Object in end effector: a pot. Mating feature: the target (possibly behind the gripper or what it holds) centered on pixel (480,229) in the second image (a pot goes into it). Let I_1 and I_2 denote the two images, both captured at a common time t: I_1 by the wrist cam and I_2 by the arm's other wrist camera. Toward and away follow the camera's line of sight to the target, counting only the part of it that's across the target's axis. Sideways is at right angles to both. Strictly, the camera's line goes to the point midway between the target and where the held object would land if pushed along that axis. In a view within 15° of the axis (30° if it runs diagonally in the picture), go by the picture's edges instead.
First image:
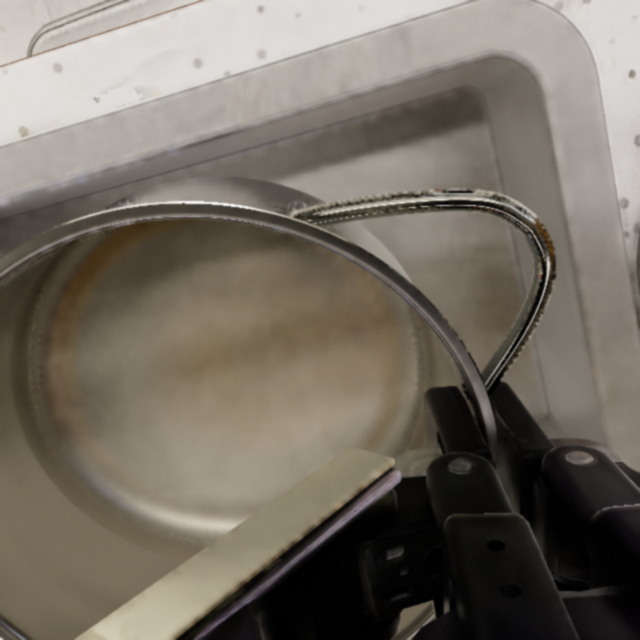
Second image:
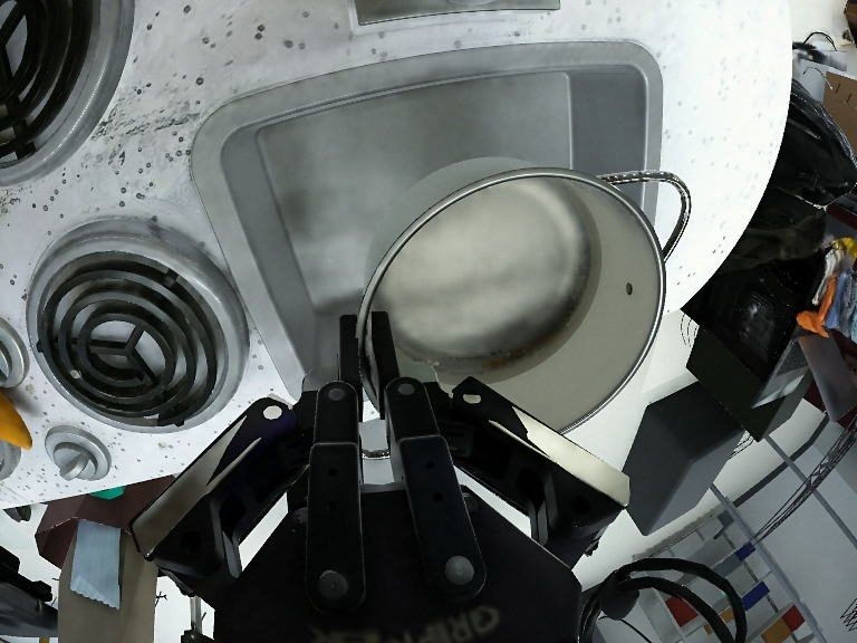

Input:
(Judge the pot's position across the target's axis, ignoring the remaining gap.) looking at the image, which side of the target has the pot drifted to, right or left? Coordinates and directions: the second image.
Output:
left

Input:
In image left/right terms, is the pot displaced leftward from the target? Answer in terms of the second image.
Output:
Yes

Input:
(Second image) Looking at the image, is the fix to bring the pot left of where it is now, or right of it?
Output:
The fix is to bring it right.

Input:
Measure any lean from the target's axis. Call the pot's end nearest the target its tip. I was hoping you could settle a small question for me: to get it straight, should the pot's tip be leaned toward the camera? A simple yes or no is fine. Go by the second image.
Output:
Yes

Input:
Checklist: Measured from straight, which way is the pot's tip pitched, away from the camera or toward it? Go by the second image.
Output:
The tip is pitched 7.0° away from the camera.

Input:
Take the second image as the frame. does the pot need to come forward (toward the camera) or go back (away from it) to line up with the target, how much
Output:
forward, 7.2 mm

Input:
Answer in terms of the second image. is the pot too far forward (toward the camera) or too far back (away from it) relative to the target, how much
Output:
too far back, 7.2 mm

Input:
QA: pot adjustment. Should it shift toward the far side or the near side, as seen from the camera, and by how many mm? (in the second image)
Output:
Near side, 7.2 mm

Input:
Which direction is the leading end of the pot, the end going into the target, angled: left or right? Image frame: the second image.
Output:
right
